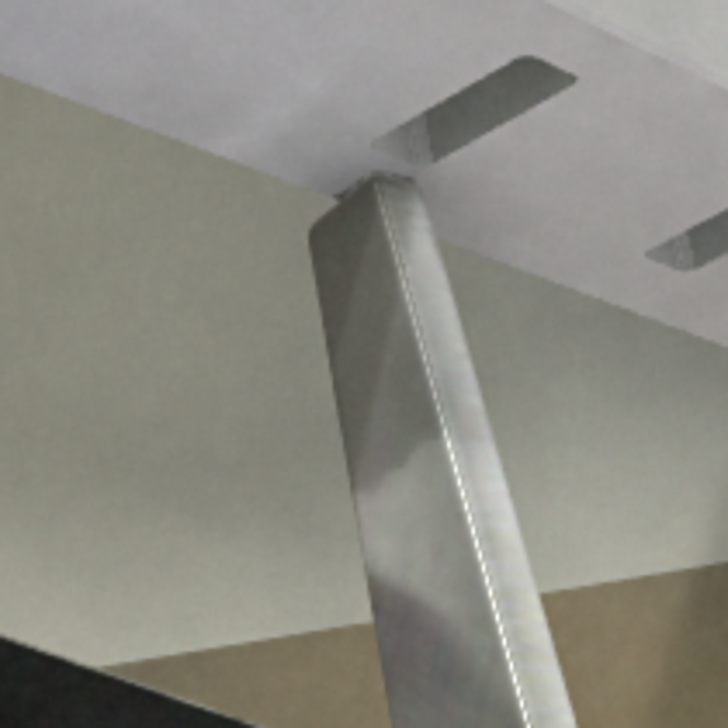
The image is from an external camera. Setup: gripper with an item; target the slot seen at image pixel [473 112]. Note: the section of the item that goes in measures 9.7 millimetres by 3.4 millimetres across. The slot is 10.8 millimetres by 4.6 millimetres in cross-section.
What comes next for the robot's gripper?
Tilt the item's tail end 2° to the left and 3° further from the camera, pivoting on its leading end. Turn it 11° clockwise, as seen from its tail end. Shift the item 6.5 mm to the right and 7.5 mm nearer to the camera. Then slide it straight in.
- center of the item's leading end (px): [362, 201]
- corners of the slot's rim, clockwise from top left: [365, 145], [526, 52], [583, 79], [423, 168]
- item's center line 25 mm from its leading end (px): [457, 635]
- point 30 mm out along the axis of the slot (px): [581, 673]
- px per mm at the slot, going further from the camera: 9.5
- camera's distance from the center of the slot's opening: 15.5 cm
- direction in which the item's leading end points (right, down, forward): [-0.22, -0.83, 0.51]
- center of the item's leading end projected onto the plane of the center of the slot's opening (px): [362, 201]
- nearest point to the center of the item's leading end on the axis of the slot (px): [473, 112]
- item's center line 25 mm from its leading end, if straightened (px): [438, 649]
